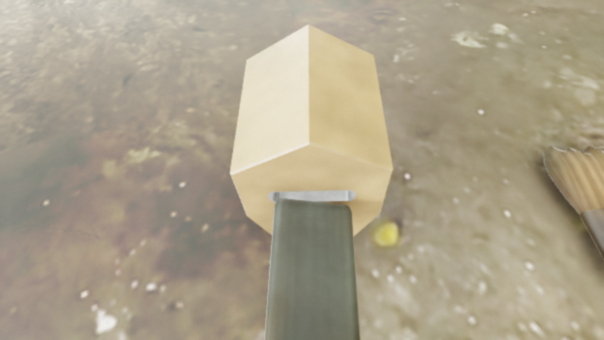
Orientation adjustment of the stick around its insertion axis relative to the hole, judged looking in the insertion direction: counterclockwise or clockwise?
counterclockwise

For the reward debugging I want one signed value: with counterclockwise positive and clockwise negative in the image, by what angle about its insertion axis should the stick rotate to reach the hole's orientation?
13°

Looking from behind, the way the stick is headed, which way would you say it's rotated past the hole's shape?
Clockwise.
